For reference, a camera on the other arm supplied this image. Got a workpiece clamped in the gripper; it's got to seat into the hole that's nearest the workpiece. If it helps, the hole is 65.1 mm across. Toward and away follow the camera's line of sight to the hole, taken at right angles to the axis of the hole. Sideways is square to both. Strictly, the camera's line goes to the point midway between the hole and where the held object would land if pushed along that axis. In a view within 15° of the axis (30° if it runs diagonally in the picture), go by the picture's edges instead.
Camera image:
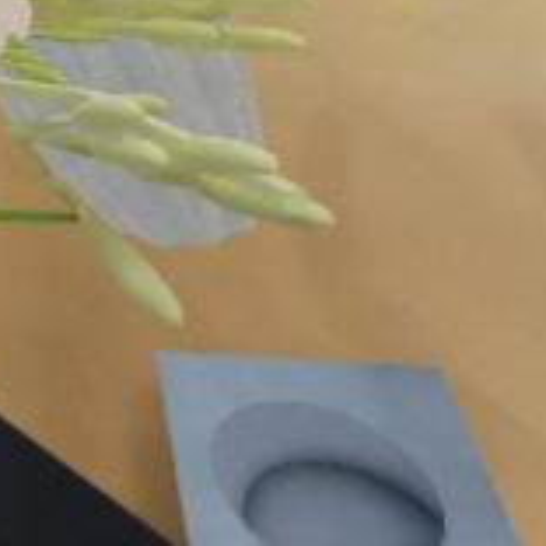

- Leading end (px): (172, 189)
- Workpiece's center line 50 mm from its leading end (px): (116, 85)
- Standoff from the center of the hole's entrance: 154.1 mm
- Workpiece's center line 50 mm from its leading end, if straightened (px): (116, 85)
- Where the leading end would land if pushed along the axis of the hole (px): (321, 466)
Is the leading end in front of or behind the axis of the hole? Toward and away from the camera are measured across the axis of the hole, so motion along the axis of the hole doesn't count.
Behind
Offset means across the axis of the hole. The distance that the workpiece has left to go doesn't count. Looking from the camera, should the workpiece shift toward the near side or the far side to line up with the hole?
Near side
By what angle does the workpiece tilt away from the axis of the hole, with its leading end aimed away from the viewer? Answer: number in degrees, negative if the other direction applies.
0.1
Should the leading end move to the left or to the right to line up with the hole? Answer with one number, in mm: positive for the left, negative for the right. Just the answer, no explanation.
4.2
